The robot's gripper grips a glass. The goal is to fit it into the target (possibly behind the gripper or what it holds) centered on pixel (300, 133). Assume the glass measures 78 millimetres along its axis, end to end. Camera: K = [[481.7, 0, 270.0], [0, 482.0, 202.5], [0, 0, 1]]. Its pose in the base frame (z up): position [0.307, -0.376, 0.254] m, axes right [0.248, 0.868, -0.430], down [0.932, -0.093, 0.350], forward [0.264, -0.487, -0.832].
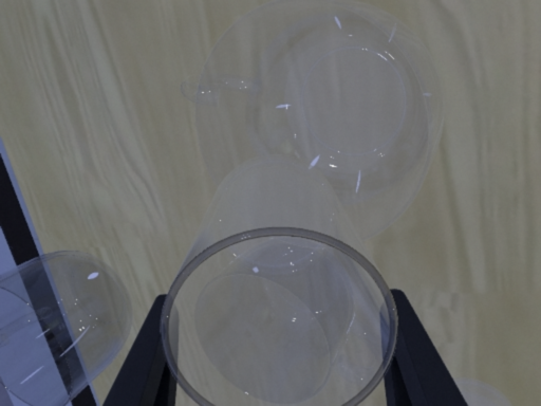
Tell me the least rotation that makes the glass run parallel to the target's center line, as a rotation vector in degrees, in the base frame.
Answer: [26, -4, 0]

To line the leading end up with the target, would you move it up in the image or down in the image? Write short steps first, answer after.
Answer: Leading end at (274, 213), target at (300, 133)
Gap along the axis ≈ 21.7 mm
Pushed straight in, it lands at (296, 194)
Its miss has a component of 61.2 px down in the image
Scale that way ≈ 2.36 px/mm
Offset = 61.2 / 2.36 = 25.9 mm
So: Up

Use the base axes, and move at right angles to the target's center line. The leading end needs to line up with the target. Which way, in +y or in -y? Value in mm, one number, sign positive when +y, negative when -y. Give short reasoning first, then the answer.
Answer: Move right ≈ 1.2 mm, along [0.27, 0.96, 0.00]
Move down in the image ≈ -26.0 mm, along [0.96, -0.27, 0.00]
y: 1.2 × 0.96 + -26.0 × -0.27 = 8.2 mm
So: 8.2

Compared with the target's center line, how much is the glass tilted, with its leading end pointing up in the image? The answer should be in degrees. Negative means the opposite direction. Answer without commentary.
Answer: -3

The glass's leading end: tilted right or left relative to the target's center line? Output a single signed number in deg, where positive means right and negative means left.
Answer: -26

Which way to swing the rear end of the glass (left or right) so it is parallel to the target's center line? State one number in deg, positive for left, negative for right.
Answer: 26

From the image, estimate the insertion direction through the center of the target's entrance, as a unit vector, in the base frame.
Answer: [0.00, 0.00, -1.00]
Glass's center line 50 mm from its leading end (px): (276, 278)
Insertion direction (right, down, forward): [0.43, -0.35, 0.83]
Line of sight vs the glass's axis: 21 degrees
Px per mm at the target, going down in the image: 2.5
